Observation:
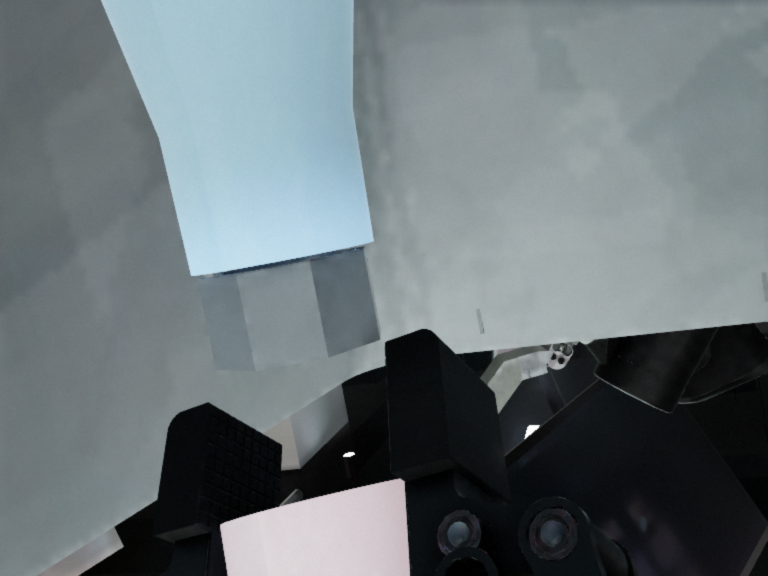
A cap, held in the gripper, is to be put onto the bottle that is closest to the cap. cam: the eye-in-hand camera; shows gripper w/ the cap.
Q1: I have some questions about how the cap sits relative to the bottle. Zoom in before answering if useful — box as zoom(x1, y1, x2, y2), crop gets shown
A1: zoom(120, 156, 540, 576)
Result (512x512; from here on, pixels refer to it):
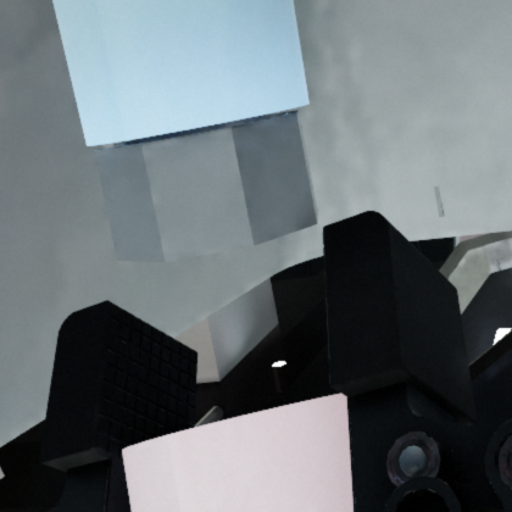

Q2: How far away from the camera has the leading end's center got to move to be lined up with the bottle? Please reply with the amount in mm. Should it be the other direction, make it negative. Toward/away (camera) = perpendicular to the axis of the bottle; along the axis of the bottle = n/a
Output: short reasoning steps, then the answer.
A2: Leading end at [258, 417], bottle at [221, 235]
Gap along the axis ≈ 19.6 mm
Pushed straight on, it lands at [224, 246]
Its miss has a component of 10.9 px closer to the camera
Scale that way ≈ 1.35 px/mm
Offset = 10.9 / 1.35 = 8.1 mm
=> 8.1

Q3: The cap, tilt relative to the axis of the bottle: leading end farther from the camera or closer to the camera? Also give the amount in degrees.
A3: farther, 22°
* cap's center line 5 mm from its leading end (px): [268, 464]
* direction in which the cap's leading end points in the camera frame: [-0.23, -0.93, 0.29]
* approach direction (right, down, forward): [-0.18, -0.98, -0.09]
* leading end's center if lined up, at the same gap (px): [253, 394]
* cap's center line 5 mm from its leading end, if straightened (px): [267, 460]
